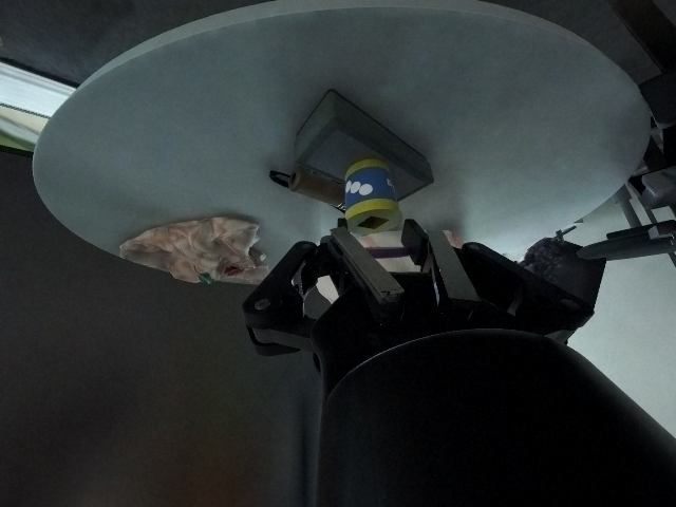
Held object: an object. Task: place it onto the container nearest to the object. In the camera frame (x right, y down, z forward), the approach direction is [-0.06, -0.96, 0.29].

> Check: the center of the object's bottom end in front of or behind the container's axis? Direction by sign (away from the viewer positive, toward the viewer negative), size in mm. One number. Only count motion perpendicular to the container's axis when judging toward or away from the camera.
-1.5
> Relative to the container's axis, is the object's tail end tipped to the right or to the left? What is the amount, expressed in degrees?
5.4° left
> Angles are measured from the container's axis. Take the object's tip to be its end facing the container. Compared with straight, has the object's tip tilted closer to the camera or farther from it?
Closer to the camera.
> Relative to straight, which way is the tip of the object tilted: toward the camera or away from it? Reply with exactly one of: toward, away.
toward
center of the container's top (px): (372, 223)
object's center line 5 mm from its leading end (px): (376, 254)
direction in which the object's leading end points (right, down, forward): [-0.04, -1.00, -0.05]
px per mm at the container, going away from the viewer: 0.5
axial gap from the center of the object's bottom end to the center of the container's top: 22.0 mm
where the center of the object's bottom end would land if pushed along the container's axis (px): (373, 222)
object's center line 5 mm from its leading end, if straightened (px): (377, 254)
